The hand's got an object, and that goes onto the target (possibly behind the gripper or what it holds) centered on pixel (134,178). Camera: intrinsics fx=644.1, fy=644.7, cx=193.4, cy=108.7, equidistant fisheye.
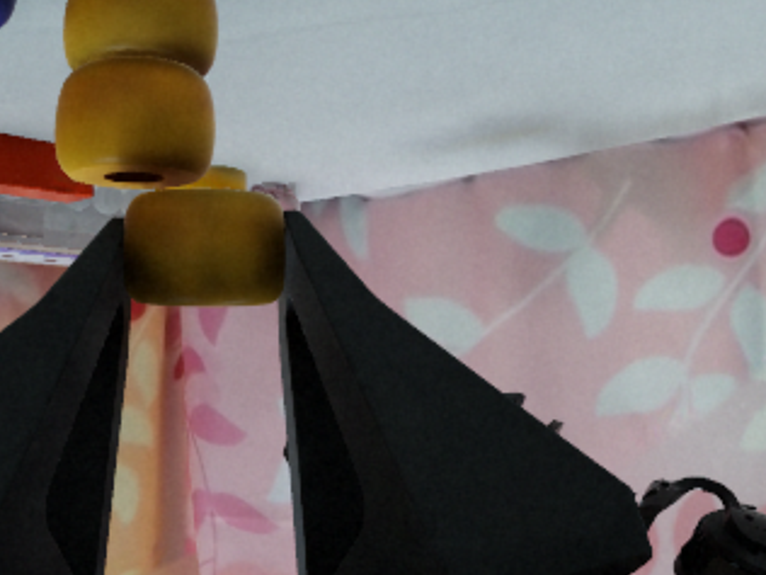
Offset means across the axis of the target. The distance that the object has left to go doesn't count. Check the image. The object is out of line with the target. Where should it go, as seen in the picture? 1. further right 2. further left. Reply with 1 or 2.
2

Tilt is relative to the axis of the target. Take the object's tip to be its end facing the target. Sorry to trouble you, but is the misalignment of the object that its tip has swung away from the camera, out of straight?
No
